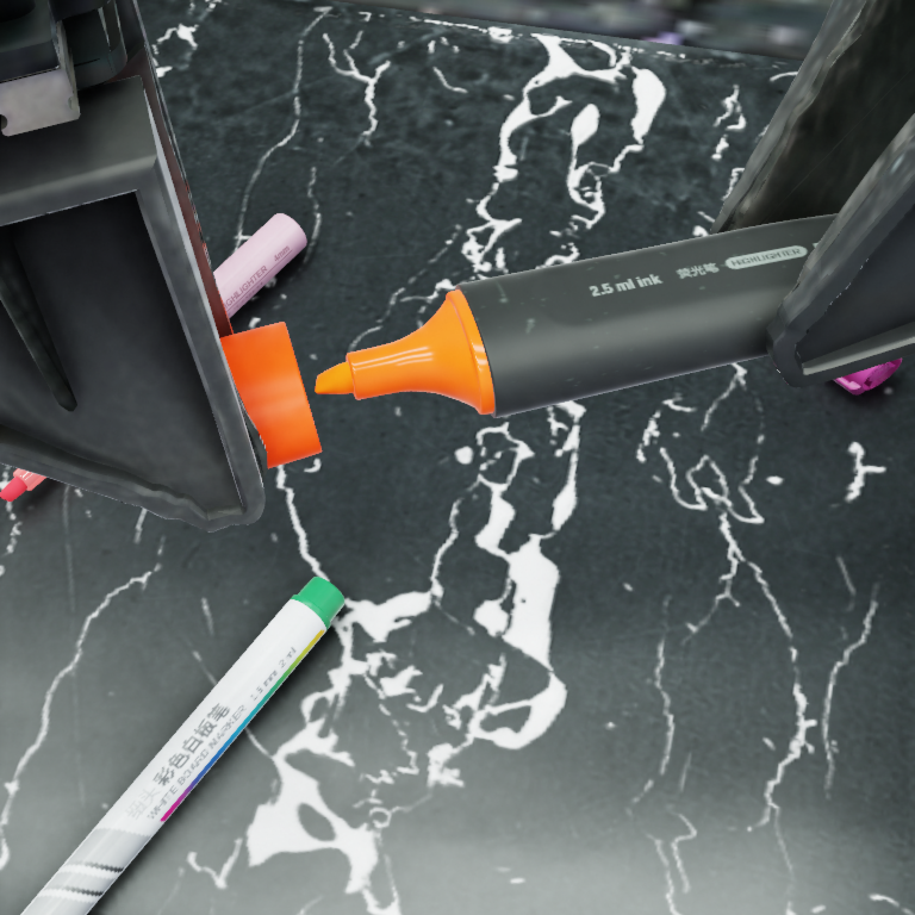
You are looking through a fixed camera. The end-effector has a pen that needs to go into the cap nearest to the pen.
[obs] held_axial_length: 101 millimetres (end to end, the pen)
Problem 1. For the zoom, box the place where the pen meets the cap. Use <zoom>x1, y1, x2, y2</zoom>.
<zoom>250, 280, 520, 550</zoom>
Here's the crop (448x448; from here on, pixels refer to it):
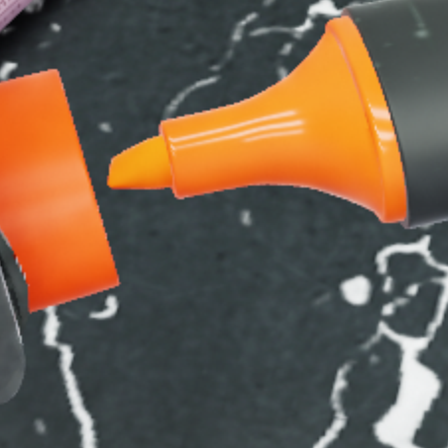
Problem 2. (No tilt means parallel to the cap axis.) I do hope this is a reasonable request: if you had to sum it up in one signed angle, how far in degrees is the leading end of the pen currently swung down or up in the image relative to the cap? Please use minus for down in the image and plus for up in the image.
+3°
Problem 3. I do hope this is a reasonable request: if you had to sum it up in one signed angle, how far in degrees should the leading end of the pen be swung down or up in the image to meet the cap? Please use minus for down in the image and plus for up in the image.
-3°
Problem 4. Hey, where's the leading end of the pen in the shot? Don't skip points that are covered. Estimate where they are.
[104, 174]
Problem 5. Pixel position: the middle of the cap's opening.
[87, 175]
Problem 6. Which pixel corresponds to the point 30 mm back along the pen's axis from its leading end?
[400, 111]
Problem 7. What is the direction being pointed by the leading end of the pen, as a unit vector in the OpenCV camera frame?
[-0.97, 0.21, -0.12]
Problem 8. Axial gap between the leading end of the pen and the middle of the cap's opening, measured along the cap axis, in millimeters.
1.6 mm
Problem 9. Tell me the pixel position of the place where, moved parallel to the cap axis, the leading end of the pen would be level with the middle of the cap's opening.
[88, 178]
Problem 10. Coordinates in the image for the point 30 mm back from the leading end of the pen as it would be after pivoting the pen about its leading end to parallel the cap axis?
[398, 93]
